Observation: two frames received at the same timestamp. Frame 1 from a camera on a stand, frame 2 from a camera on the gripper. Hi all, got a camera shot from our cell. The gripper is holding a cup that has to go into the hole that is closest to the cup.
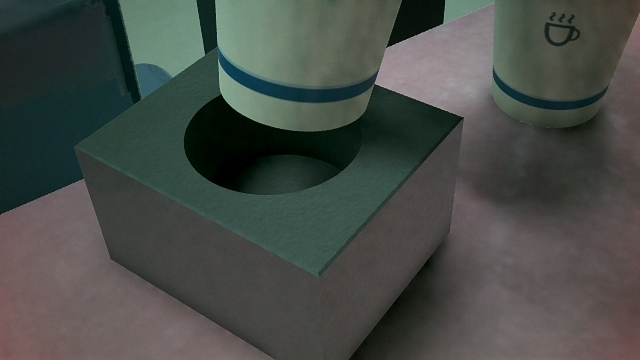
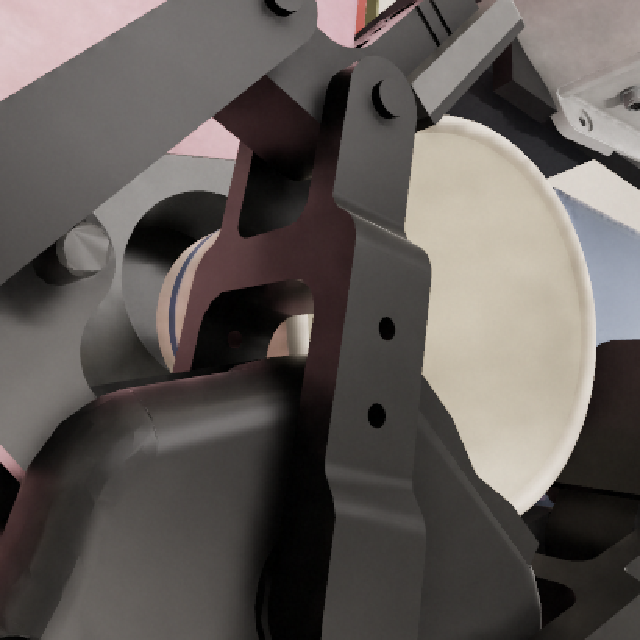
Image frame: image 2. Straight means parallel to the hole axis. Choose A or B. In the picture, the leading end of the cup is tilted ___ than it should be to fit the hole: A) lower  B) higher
B
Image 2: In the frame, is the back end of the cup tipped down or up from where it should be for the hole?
down
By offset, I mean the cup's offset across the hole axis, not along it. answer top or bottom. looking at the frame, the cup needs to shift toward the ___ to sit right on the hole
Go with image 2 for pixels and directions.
top
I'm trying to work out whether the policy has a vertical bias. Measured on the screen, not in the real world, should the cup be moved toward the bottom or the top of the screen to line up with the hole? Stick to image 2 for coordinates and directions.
Top
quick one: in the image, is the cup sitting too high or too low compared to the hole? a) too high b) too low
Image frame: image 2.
b
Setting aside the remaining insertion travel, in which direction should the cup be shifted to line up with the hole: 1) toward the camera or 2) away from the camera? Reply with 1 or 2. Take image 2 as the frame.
2
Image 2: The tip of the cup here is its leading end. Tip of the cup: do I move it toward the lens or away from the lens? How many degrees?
Toward the lens, 7.3°
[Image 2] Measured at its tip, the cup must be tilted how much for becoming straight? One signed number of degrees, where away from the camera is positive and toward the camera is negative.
-7.3°
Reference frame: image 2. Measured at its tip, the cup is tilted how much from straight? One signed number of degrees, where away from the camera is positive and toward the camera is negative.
+7.3°
